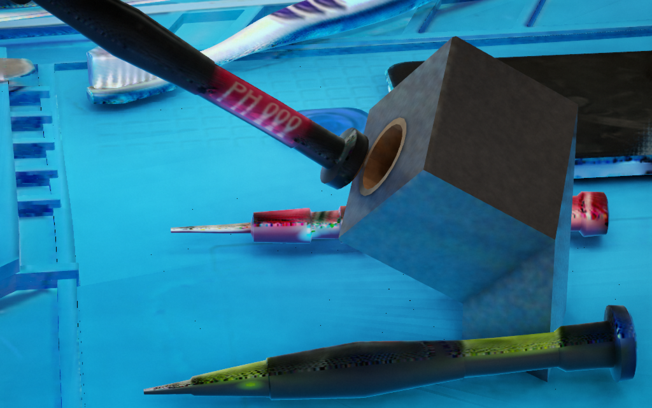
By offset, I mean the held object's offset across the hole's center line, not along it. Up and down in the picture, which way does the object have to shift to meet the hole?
Up
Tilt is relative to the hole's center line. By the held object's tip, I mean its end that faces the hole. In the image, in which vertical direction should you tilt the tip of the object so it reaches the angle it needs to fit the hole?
Up
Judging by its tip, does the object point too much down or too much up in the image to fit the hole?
down
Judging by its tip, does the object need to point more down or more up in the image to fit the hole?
up
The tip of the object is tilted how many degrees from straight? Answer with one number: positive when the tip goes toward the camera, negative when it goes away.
-2°
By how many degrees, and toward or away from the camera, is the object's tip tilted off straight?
2 degrees, away from the camera.
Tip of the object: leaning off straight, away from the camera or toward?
Away
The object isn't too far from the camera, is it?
Yes, it is.
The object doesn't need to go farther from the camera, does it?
No, it doesn't.
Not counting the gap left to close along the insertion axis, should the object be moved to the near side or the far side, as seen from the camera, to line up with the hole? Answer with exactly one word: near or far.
near
